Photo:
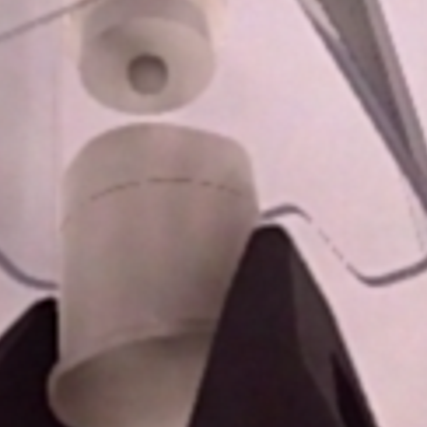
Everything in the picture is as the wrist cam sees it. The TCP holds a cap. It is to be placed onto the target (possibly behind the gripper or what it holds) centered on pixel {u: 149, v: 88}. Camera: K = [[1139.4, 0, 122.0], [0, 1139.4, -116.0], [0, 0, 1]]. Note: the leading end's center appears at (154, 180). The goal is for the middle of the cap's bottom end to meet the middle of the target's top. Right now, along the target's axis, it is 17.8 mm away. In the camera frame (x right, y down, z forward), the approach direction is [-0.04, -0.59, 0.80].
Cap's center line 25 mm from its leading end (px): (174, 383)
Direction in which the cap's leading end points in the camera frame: [-0.06, -0.67, 0.74]
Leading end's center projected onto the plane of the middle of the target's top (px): (146, 74)
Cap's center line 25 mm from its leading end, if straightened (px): (169, 371)
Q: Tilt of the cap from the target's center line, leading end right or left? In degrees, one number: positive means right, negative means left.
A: -1
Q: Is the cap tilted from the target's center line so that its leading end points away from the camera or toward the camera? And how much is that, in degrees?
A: Toward, 6 degrees
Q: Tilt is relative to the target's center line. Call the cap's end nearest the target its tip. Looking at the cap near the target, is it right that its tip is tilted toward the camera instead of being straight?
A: Yes
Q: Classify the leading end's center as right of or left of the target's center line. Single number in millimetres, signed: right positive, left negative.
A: -0.2
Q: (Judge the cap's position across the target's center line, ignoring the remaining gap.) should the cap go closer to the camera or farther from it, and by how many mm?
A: farther from the camera, 2.8 mm
